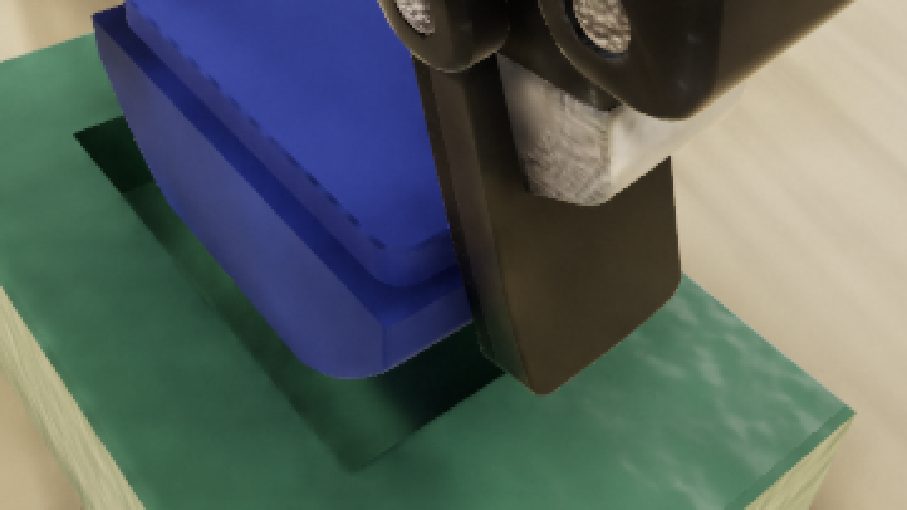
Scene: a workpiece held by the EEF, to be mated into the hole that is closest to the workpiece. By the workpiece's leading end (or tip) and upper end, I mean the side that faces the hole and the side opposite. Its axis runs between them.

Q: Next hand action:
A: Swing the workpiece's upper end 5° right, pivoting on its leading end. Twist it 2° counterclockwise, as seen from its upper end. Shift the workpiece 5 mm left and 3 mm away from the camera. Then slide it straight in.
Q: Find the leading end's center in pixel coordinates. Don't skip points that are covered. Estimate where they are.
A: [345, 219]
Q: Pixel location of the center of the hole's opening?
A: [304, 225]
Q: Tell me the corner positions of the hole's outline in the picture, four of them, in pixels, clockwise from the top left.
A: [71, 133], [276, 57], [572, 331], [347, 474]
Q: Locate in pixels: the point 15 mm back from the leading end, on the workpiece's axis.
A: [340, 123]
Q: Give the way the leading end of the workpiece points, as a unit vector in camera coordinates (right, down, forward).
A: [-0.01, 0.82, 0.57]
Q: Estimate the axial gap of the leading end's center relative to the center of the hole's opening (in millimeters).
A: 5
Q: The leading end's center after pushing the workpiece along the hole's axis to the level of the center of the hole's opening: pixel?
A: [343, 246]
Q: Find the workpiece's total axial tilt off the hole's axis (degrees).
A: 5
